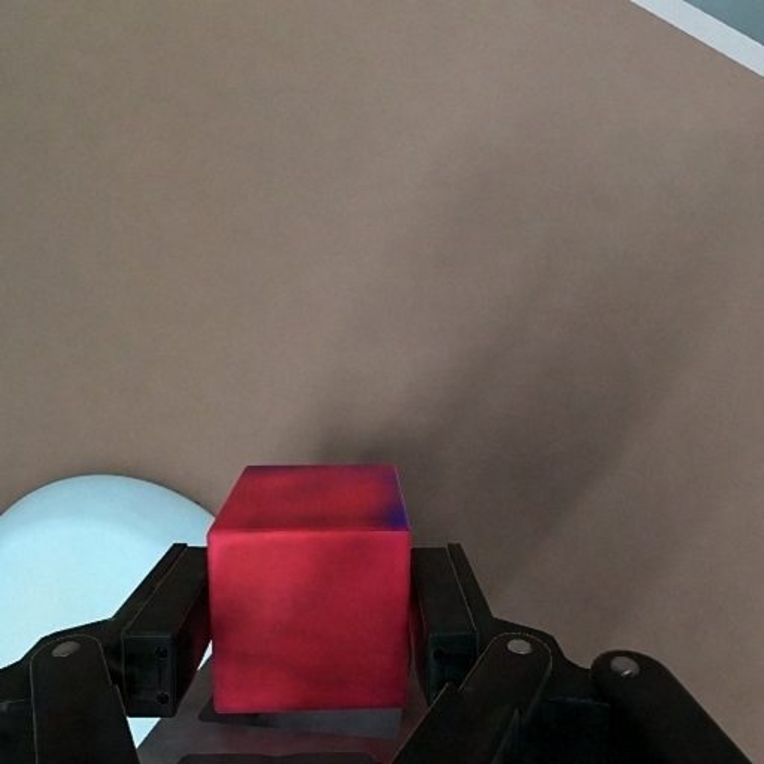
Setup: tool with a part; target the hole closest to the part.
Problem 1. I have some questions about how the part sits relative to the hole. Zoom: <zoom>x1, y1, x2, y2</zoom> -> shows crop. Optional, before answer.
<zoom>40, 294, 510, 764</zoom>
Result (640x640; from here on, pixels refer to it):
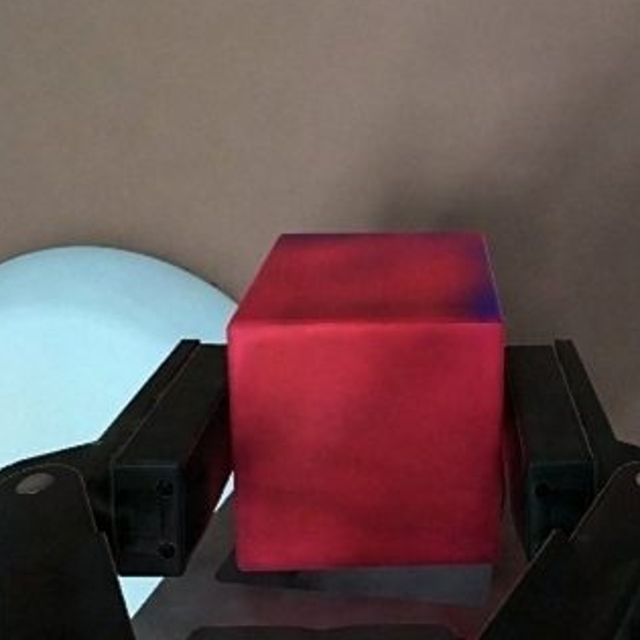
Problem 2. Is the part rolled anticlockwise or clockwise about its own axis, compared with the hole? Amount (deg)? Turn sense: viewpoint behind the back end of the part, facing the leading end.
12 degrees anticlockwise
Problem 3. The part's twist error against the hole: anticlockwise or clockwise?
The twist error is anticlockwise.
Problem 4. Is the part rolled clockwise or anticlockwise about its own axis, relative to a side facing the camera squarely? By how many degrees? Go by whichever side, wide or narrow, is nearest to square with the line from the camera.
4 degrees clockwise
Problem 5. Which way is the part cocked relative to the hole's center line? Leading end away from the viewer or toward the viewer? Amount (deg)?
4 degrees away
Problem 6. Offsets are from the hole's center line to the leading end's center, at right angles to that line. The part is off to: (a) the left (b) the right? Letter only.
a
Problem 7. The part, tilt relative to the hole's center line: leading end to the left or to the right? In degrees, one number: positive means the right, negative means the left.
-1
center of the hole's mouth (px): (382, 506)
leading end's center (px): (377, 485)
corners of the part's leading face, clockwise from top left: (284, 422), (481, 419), (500, 568), (235, 576)
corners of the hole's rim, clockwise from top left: (311, 436), (514, 448), (485, 607), (210, 581)
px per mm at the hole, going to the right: 4.6
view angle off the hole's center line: 58 degrees
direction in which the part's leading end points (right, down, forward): [-0.01, 0.98, 0.17]
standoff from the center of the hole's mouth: 4.9 mm
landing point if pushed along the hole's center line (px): (378, 506)
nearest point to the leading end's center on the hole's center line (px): (381, 485)
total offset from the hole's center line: 1.0 mm
